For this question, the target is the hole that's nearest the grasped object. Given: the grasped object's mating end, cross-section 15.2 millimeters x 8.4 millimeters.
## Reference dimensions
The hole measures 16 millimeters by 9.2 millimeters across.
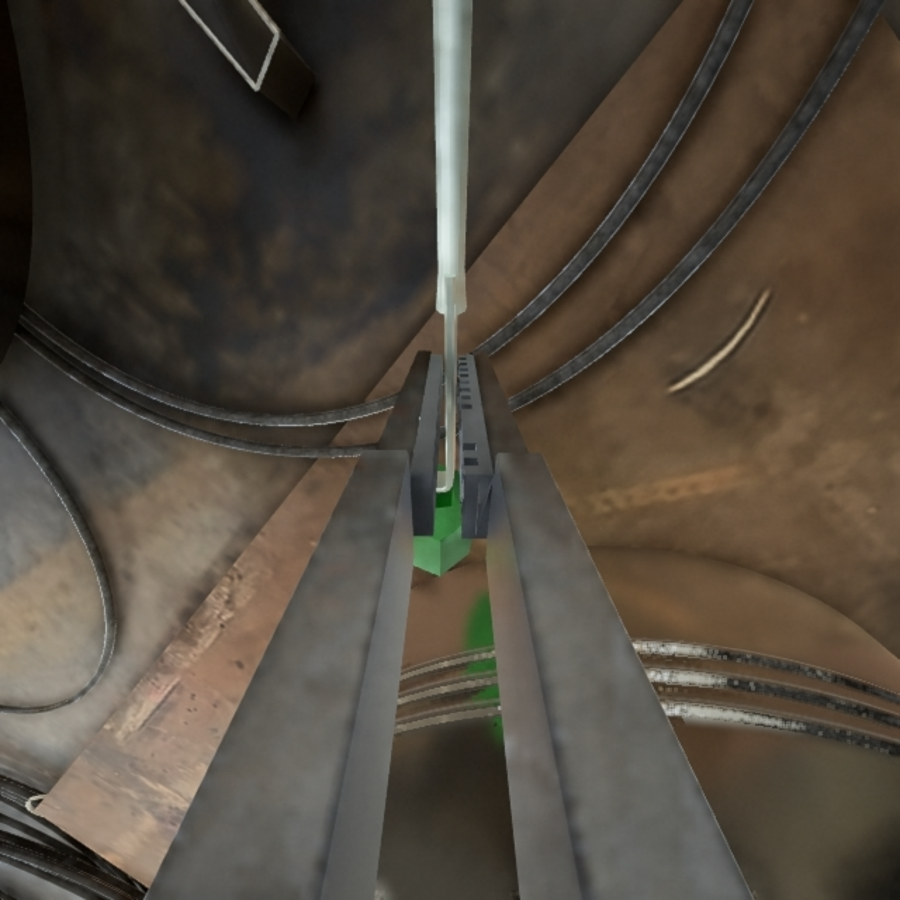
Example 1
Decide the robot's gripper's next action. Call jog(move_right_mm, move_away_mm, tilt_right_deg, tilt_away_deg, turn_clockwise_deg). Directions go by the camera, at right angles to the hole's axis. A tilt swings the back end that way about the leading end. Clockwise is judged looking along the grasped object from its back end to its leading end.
jog(0.7, 3.1, 1, -8, -15)

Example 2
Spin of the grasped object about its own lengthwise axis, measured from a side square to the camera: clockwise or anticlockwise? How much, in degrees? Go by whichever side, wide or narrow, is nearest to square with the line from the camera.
clockwise, 10 deg
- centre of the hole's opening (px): (434, 497)
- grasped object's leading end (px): (432, 482)
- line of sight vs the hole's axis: 27 deg
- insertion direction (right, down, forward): [-0.03, 0.57, 0.82]
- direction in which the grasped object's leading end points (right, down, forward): [0.00, 0.68, 0.73]
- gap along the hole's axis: 17.3 mm
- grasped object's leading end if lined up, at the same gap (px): (434, 475)
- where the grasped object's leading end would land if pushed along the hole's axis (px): (433, 504)
